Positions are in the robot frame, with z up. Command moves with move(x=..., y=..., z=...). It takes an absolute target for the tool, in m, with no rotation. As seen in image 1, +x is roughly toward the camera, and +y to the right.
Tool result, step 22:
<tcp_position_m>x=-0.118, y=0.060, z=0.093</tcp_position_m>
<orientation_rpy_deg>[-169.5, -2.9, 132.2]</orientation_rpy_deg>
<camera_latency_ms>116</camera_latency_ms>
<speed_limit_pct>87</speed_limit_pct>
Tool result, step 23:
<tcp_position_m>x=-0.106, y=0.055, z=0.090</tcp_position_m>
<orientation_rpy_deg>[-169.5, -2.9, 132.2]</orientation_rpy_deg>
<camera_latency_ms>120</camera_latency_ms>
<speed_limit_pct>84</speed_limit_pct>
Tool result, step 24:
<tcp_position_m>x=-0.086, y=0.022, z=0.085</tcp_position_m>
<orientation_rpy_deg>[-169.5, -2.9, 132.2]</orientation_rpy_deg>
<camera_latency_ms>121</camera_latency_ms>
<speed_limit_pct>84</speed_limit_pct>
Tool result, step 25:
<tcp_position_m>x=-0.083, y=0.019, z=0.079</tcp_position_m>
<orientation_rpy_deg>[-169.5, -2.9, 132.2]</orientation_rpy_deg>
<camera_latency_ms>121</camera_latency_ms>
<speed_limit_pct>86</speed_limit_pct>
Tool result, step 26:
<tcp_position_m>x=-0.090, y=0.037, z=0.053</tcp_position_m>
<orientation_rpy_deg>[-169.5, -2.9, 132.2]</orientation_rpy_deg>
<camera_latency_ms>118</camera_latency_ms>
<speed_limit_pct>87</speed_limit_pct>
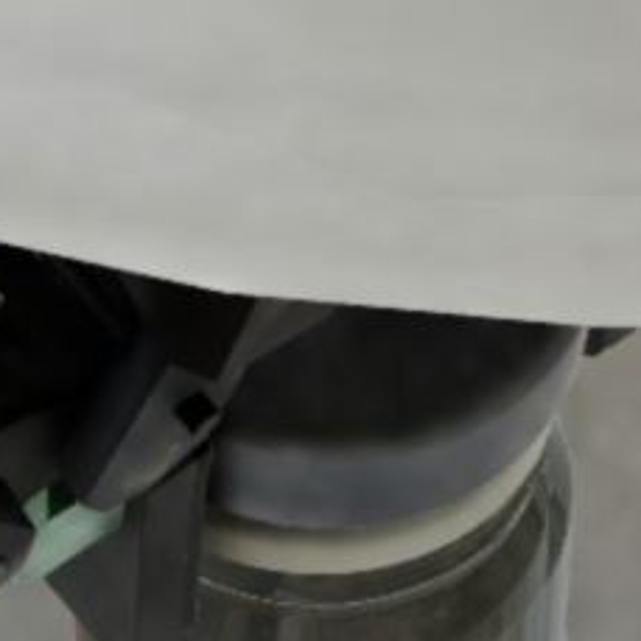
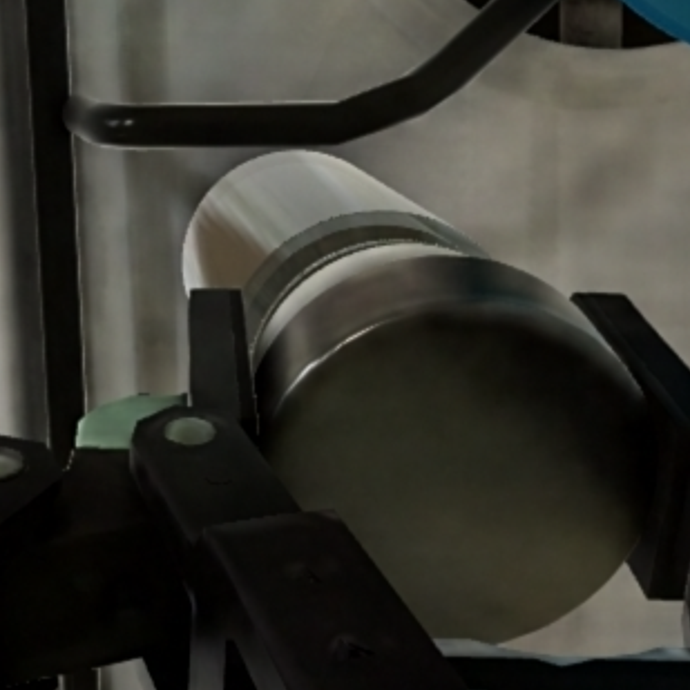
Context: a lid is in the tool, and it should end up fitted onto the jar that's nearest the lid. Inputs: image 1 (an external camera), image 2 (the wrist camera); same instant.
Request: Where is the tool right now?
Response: x=-0.090, y=0.037, z=0.053
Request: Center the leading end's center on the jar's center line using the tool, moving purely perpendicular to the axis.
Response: move(x=-0.090, y=0.037, z=0.053)
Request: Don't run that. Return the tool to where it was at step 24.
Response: move(x=-0.086, y=0.022, z=0.085)
